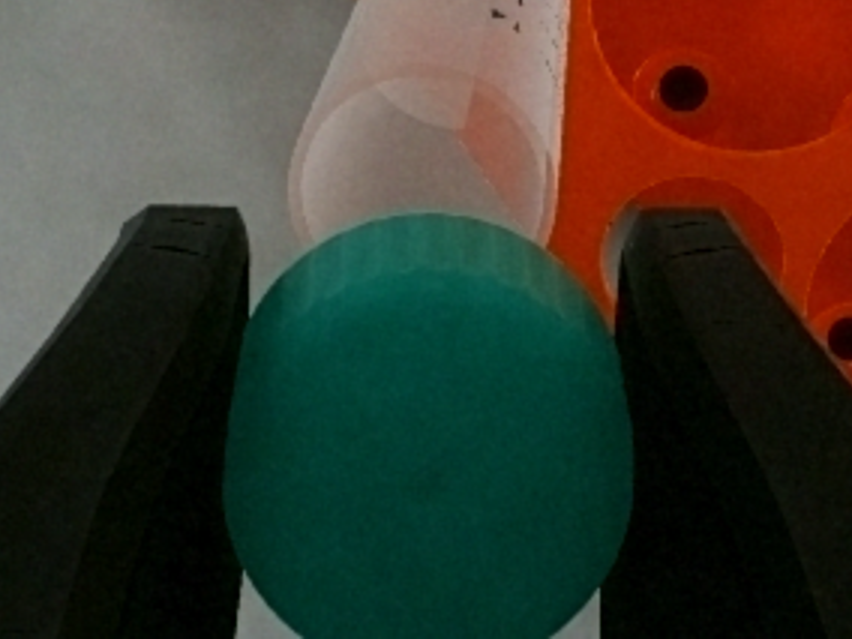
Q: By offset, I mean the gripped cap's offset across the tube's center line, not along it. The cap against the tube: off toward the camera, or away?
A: away
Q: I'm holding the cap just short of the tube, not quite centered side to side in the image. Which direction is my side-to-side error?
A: Rightward.
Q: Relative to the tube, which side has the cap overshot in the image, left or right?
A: Right
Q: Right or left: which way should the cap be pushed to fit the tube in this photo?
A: It should be pushed to the left.
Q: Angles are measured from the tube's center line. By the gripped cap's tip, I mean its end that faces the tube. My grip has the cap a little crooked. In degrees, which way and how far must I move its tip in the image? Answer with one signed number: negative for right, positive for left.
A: -5°
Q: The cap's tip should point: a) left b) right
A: b
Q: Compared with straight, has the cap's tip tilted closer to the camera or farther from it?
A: Farther from the camera.
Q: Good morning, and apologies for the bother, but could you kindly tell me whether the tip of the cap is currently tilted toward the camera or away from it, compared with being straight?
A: Away
